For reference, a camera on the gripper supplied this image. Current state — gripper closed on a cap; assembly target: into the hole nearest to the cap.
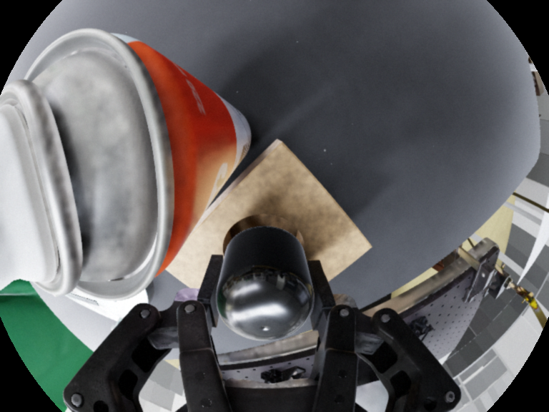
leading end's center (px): [264, 261]
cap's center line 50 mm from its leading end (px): [264, 324]
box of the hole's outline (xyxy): [222, 214, 304, 282]
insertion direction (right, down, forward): [-0.05, -0.36, 0.93]
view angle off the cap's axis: 38°
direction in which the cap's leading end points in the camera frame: [-0.04, -0.38, 0.92]
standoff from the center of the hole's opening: 5.3 mm
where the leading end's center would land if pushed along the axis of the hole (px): [264, 256]
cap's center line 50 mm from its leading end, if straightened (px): [266, 322]
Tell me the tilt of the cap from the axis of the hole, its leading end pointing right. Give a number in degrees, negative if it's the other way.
1
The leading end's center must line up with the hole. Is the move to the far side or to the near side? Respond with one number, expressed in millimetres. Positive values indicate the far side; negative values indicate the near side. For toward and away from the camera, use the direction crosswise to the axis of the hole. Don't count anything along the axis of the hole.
-3.9
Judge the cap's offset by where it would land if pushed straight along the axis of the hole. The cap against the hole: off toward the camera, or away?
away
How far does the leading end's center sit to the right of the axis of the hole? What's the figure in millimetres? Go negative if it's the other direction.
0.7
